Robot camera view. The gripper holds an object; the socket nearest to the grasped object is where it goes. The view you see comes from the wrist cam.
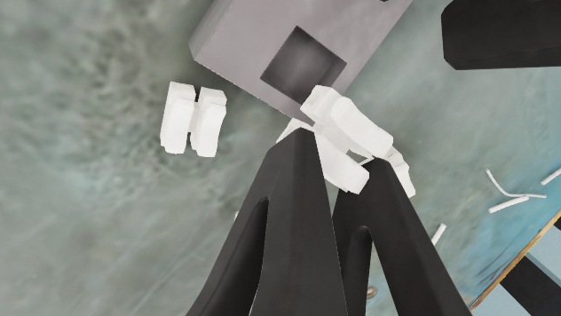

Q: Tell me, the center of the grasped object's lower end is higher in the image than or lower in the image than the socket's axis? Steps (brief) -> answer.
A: Leading end at (323, 135), socket at (304, 70)
Gap along the axis ≈ 27.1 mm
Pushed straight in, it lands at (290, 95)
Its miss has a component of 23.2 px toward the bottom of the picture
Scale that way ≈ 3.14 px/mm
Offset = 23.2 / 3.14 = 7.4 mm
So: lower

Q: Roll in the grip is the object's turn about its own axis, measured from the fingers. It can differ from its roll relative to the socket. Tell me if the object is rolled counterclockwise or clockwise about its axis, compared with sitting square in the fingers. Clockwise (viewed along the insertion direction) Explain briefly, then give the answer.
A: Across its leading end, its midline runs from (303, 163) to (343, 107)
Square in the fingers, that would run from (310, 167) to (336, 103)
So it's rolled about 15° clockwise
So: clockwise

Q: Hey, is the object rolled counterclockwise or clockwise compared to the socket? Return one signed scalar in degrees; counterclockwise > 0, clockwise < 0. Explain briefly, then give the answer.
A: Across its leading end, its midline runs from (303, 163) to (343, 107)
Matched to the socket, that would run from (306, 165) to (340, 105)
So it's rolled about 6° clockwise
So: -6

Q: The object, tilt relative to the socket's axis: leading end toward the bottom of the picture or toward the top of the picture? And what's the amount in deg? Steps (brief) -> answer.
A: Leading end at (323, 135)
10 mm back along its center line: (343, 143)
If it were straight, that would be at (339, 154)
The difference has a component of 9.7 px toward the top of the picture
At about 3.84 px/mm, that's 9.7 / 3.84 = 2.5 mm
Its tail end leans asin(2.5 / 10) = 14° that way, so its leading end points toward the bottom of the picture
So: 14 deg down

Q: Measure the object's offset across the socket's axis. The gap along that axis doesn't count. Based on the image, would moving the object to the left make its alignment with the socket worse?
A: Yes

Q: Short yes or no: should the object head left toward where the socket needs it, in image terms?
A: No

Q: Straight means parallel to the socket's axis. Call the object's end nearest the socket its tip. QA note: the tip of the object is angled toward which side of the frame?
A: Left

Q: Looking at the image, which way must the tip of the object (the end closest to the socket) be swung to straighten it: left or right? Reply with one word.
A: right

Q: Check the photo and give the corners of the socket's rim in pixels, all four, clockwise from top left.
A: (296, 24), (347, 63), (312, 112), (259, 78)
